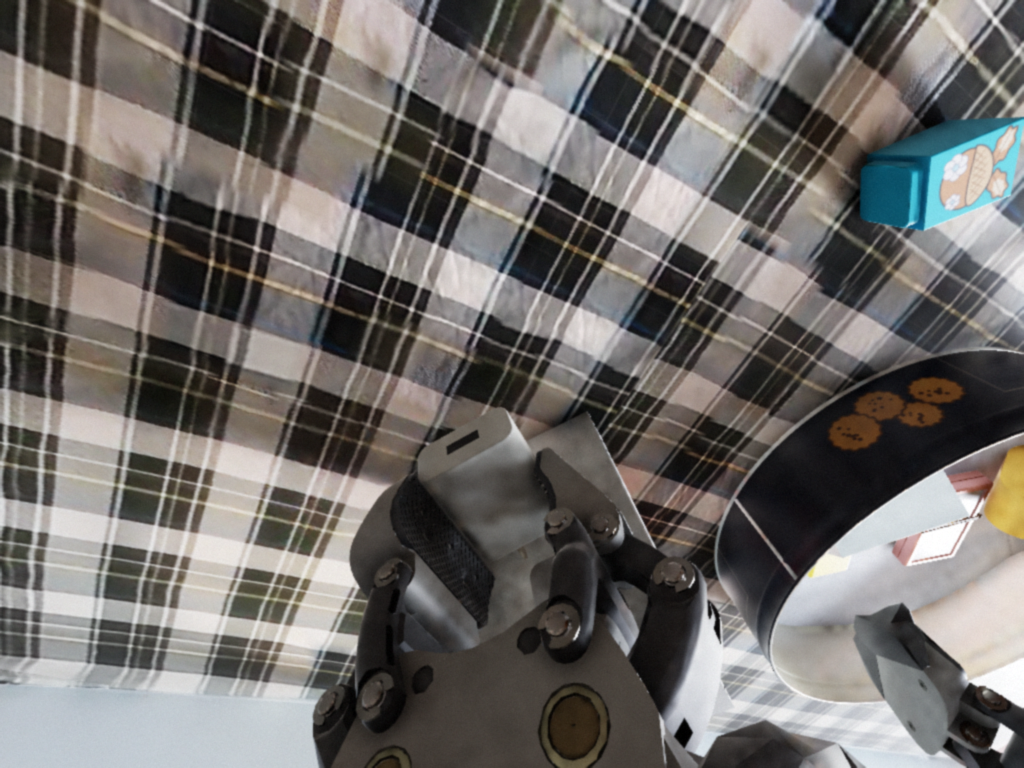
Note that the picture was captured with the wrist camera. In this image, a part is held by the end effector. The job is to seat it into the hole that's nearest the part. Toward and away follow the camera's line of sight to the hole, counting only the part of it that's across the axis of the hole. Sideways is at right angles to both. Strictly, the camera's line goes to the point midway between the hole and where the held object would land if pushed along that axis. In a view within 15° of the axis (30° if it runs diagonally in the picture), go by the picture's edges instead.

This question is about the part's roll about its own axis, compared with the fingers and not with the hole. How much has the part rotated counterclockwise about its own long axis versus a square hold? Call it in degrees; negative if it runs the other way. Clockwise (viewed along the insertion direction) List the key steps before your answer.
Across its leading end, its midline runs from (524, 555) to (553, 540)
Square in the fingers, that would run from (523, 553) to (553, 541)
So it's rolled about 7° counterclockwise
Answer: 7
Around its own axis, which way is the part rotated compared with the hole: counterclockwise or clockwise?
counterclockwise
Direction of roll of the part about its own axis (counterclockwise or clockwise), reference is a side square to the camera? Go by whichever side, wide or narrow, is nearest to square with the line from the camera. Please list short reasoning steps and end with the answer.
Across its leading end, its midline runs from (524, 555) to (553, 540)
Square to the camera, that would run from (525, 558) to (551, 537)
So it's rolled about 14° clockwise
Answer: clockwise
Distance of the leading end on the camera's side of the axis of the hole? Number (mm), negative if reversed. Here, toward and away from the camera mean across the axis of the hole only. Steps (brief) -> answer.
Leading end at (538, 547), hole at (576, 572)
Gap along the axis ≈ 3.1 mm
Pushed straight in, it lands at (541, 551)
Its miss has a component of 37.4 px away from the camera
Scale that way ≈ 2.01 px/mm
Offset = 37.4 / 2.01 = 18.6 mm
Answer: -18.6
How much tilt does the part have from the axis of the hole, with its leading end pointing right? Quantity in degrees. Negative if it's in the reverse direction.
-1
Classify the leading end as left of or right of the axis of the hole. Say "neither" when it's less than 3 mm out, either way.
left
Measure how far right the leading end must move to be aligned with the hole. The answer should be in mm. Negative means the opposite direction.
6.3
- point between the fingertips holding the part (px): (500, 478)
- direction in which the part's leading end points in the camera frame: [0.45, 0.76, 0.47]
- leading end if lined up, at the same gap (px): (573, 567)
